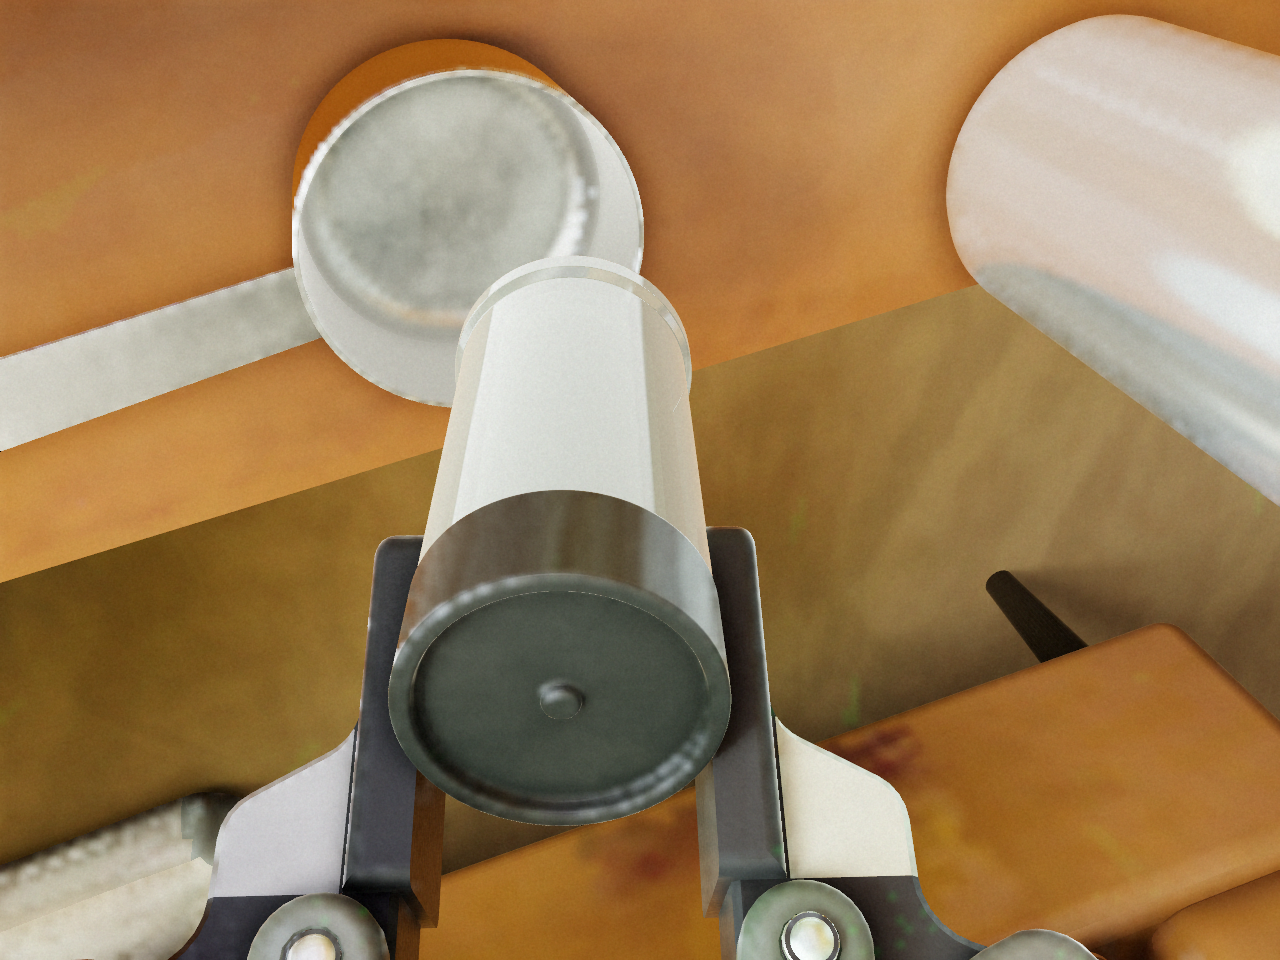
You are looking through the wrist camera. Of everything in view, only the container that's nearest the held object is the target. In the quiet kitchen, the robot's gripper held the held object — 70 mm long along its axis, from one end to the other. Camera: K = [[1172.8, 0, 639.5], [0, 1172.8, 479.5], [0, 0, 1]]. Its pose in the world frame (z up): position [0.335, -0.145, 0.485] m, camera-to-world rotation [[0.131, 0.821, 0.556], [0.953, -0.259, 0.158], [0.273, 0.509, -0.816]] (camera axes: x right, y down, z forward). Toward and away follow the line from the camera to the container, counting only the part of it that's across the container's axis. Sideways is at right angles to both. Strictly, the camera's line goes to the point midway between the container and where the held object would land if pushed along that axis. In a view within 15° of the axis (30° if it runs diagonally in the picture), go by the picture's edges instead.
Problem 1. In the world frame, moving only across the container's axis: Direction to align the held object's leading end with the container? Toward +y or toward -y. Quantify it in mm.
8 mm -y
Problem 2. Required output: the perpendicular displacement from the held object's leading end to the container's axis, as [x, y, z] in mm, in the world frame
[-9.6, -8.3, 0.0]
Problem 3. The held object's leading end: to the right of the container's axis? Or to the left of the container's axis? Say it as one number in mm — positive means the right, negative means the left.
+6
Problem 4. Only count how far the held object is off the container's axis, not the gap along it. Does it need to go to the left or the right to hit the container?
left
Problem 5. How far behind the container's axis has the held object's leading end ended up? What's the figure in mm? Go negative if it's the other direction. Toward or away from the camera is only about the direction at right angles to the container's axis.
+11
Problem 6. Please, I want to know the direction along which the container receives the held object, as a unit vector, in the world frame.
[0.00, 0.00, -1.00]
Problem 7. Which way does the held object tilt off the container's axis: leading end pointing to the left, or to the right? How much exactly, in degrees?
14 deg right
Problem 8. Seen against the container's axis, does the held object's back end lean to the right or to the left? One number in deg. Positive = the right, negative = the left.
-14
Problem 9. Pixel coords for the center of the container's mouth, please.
(475, 251)
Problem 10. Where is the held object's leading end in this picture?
(574, 363)
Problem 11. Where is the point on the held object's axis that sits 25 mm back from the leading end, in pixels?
(570, 455)
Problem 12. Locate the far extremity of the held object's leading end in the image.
(616, 455)
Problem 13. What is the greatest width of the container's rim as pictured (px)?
343
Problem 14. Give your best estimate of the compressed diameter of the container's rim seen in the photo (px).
325
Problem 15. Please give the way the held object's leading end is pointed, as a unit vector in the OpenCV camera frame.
[-0.03, -0.54, 0.84]
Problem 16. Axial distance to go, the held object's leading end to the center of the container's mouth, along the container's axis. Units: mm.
25 mm
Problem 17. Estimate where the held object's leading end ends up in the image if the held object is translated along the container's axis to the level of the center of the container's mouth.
(538, 295)
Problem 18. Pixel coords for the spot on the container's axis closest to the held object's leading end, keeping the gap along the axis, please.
(504, 316)
